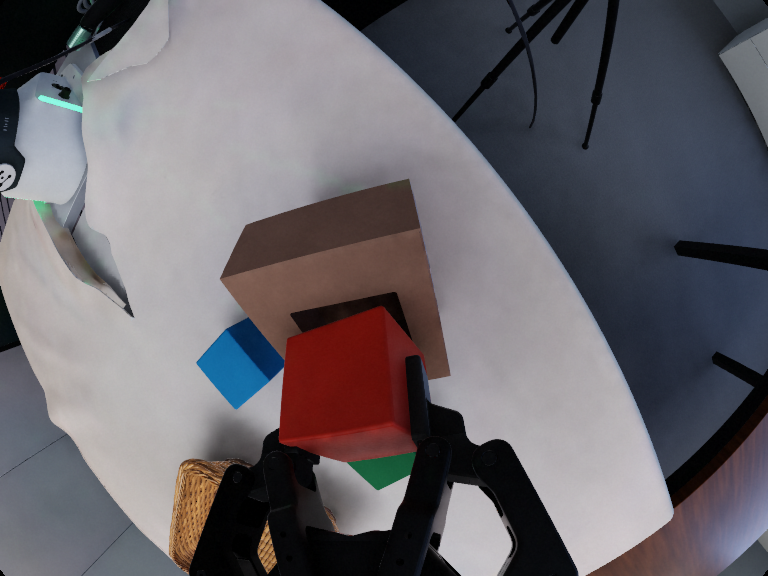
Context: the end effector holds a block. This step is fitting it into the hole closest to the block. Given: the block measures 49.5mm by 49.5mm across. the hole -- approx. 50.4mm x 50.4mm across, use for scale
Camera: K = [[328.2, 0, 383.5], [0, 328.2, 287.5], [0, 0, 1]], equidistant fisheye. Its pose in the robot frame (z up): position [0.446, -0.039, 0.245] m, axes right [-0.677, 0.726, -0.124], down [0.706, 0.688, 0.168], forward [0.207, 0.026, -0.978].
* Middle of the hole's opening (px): (357, 336)
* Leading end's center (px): (358, 346)
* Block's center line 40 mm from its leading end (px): (362, 427)
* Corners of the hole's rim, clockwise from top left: (289, 313), (396, 291), (417, 355), (329, 369)
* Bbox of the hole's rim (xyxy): [289, 291, 417, 369]
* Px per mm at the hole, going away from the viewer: 1.2
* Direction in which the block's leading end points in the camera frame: [-0.07, -0.76, 0.65]
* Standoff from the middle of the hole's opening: 6 mm
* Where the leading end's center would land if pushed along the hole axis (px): (358, 336)
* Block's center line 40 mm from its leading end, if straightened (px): (357, 424)

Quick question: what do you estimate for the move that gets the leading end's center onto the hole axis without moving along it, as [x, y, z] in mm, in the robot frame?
[0.3, -0.4, 0.1]

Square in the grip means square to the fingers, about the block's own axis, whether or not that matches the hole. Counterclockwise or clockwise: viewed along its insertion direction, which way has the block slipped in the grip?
It has slipped counterclockwise in the grip.

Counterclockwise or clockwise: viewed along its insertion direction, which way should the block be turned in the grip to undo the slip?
It should be turned clockwise in the grip.

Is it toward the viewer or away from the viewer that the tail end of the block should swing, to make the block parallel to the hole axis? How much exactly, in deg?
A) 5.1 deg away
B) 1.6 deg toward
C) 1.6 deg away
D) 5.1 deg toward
D

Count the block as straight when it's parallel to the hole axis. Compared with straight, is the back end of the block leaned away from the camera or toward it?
Away from the camera

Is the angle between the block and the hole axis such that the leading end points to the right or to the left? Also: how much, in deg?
Left, 2.5 deg

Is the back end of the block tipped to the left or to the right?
right

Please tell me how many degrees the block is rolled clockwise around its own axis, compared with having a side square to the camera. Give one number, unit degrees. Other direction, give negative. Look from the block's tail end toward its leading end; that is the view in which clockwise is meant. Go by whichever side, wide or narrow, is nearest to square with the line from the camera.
-28.3

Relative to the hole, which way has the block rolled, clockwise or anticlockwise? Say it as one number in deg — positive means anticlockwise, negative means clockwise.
11.5

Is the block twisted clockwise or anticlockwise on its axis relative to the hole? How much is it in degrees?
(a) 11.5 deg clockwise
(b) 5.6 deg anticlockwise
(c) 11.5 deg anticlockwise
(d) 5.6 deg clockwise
c

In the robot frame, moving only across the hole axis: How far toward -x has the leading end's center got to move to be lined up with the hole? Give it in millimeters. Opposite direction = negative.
0

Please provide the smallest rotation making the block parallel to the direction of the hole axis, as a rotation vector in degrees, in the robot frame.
[5, -3, 0]
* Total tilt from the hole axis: 5.7 deg
